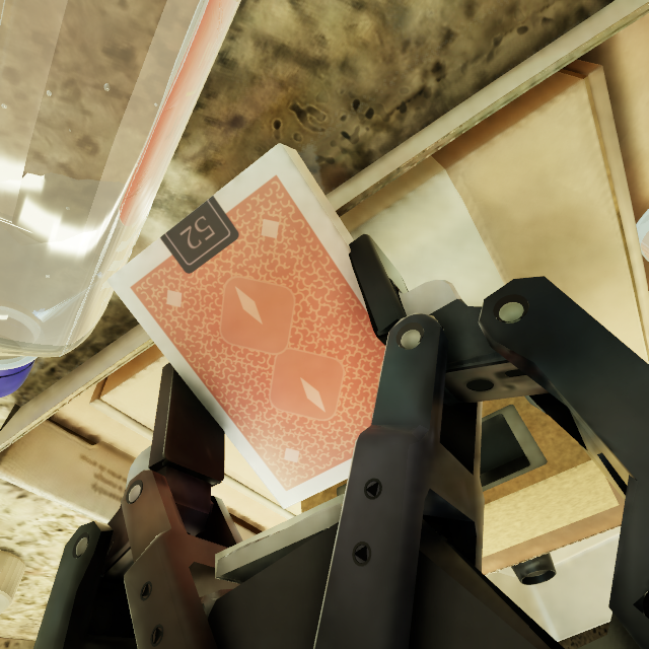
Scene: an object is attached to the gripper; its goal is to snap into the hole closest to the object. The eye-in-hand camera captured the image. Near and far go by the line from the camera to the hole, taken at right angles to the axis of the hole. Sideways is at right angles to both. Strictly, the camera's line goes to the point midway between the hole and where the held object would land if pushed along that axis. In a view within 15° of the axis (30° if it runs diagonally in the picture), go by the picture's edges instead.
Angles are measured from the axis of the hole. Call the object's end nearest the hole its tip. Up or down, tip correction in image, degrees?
Up 12°
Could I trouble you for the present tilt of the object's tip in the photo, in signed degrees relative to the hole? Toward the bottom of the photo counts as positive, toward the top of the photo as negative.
+12°
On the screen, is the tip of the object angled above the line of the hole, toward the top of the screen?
No
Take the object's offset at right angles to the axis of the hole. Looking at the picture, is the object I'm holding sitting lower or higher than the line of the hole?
lower
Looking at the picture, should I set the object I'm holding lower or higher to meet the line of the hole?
higher
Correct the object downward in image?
No
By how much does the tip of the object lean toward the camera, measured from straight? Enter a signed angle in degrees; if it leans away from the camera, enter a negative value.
23°
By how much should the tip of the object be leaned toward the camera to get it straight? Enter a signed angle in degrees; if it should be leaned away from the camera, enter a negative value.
-23°
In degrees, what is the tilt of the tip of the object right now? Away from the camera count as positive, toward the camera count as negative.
-23°
